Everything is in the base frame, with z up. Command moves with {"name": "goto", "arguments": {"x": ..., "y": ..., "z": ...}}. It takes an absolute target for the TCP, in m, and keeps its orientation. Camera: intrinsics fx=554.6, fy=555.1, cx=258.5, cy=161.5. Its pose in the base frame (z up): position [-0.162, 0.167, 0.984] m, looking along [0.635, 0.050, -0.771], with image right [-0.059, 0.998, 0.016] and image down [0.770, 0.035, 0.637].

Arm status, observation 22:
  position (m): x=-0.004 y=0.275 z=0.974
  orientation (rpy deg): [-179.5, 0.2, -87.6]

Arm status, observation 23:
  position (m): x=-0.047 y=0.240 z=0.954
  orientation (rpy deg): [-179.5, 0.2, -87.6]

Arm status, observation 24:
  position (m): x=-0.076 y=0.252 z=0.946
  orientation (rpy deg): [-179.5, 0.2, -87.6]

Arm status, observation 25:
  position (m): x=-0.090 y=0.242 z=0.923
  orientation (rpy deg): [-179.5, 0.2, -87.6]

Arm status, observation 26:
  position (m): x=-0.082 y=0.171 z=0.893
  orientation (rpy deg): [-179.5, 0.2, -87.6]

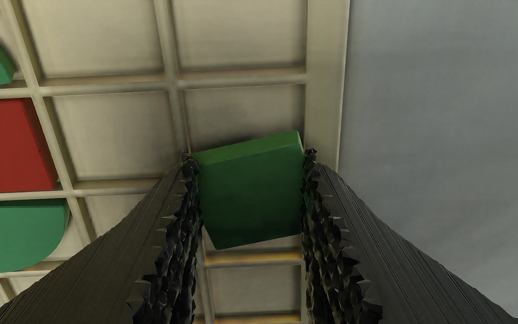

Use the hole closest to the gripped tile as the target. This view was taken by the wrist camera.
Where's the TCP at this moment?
x=-0.082 y=0.171 z=0.893

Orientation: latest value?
[-179.5, 0.2, -87.6]

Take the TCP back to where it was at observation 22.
{"name": "goto", "arguments": {"x": -0.004, "y": 0.275, "z": 0.974}}
